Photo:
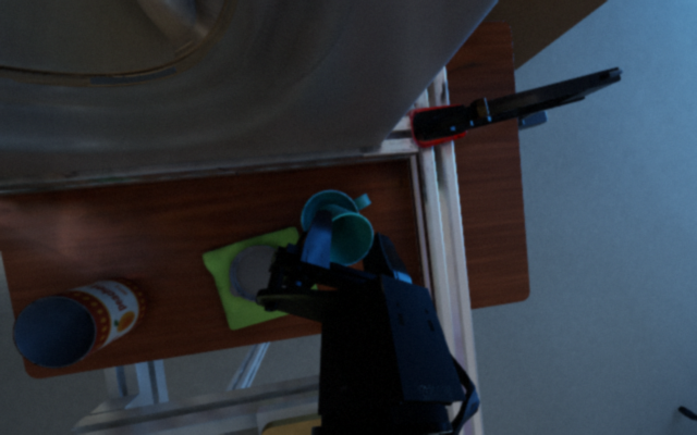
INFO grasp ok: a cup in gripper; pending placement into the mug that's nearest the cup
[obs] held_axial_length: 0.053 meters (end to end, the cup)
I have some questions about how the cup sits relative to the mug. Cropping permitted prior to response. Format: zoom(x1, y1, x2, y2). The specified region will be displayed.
zoom(270, 160, 380, 270)
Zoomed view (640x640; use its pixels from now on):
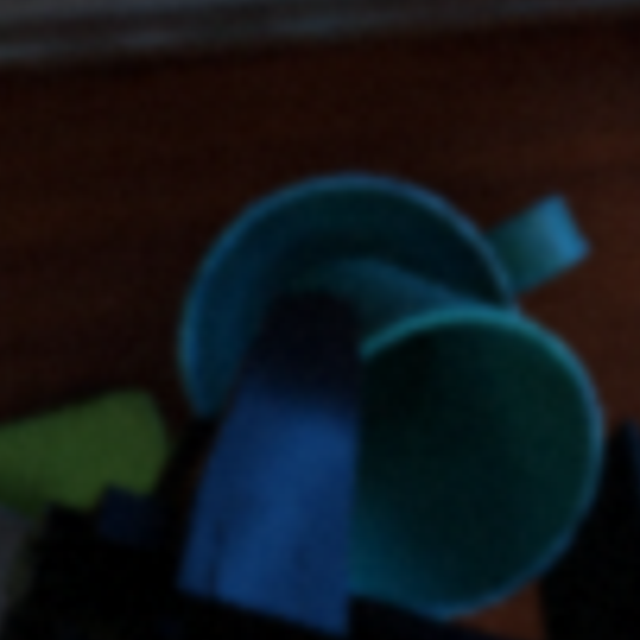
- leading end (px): (350, 346)
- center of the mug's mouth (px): (351, 346)
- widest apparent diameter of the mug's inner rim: 320 px
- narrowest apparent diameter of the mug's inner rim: 315 px
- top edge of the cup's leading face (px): (355, 257)
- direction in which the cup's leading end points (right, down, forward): [-0.32, -0.28, 0.90]
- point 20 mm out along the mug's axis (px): (352, 351)
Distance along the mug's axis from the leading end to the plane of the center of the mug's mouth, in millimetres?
Hard to tell when looking along the axis: probably 2 to 24 mm. A look from the side would settle it.
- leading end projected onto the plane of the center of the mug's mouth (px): (350, 344)
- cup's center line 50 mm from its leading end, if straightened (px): (352, 362)
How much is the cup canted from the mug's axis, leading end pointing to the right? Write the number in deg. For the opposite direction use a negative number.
-13
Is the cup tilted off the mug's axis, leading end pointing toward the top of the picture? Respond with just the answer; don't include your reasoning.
yes
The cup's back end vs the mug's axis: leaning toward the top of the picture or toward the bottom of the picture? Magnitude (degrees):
down, 15 deg
